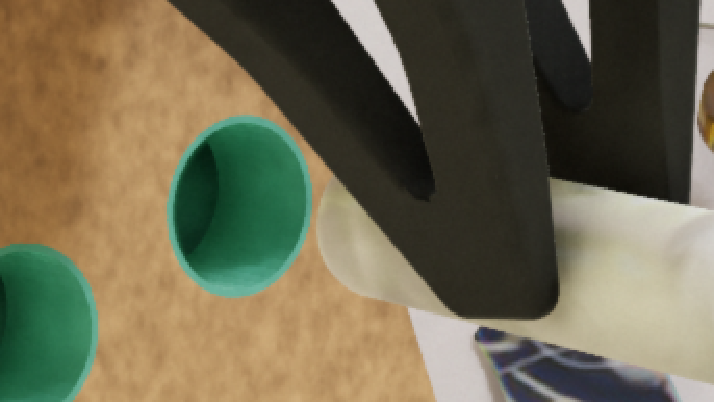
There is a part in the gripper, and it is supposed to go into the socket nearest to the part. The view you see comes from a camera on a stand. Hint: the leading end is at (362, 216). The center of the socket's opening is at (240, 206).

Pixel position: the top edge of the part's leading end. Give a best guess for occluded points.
(375, 150)
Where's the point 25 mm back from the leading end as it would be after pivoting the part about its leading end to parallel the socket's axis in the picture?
(518, 243)
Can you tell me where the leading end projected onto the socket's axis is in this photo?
(391, 232)
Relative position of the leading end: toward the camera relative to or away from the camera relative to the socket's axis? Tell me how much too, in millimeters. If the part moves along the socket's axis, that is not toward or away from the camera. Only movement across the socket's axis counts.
4.4 mm toward
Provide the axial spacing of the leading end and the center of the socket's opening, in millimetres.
26.8
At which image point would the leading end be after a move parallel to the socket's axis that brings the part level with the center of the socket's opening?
(211, 191)
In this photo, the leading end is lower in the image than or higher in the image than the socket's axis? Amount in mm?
1.1 mm higher
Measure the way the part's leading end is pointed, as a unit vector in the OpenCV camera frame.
[-0.59, -0.13, 0.80]
